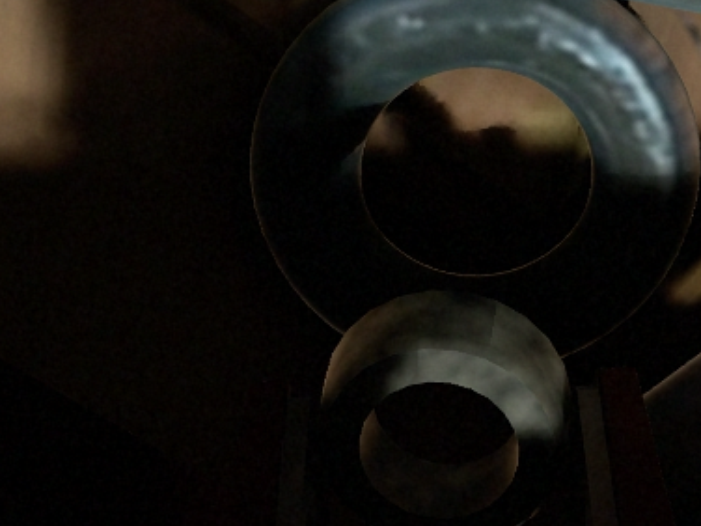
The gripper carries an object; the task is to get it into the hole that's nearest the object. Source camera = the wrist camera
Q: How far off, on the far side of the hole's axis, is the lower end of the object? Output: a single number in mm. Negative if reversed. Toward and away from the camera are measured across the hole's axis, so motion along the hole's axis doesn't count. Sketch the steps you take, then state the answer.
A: Leading end at [447, 400], hole at [477, 192]
Gap along the axis ≈ 32.6 mm
Pushed straight in, it lands at [449, 243]
Its miss has a component of 50.8 px away from the camera
Scale that way ≈ 7.98 px/mm
Offset = 50.8 / 7.98 = 6.4 mm
Answer: 6.4

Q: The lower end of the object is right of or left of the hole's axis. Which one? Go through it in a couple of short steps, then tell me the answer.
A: Leading end at [447, 400], hole at [477, 192]
Gap along the axis ≈ 32.6 mm
Pushed straight in, it lands at [449, 243]
Its miss has a component of 27.6 px left
Scale that way ≈ 8.82 px/mm
Offset = 27.6 / 8.82 = 3.1 mm
Answer: Left

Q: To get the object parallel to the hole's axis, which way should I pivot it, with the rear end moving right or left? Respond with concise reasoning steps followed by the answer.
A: Leading end at [447, 400]
10 mm back along its center line: [436, 462]
If it were straight, that would be at [446, 464]
The difference has a component of 9.7 px left
At about 11.67 px/mm, that's 9.7 / 11.67 = 0.8 mm
Its rear end leans asin(0.8 / 10) = 5° that way, so its leading end points right
Answer: Right
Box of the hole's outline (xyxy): [328, 53, 623, 321]
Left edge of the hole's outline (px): [328, 193]
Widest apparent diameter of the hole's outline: 294 px
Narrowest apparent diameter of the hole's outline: 267 px
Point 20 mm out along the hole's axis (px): [479, 275]
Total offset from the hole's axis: 7.1 mm
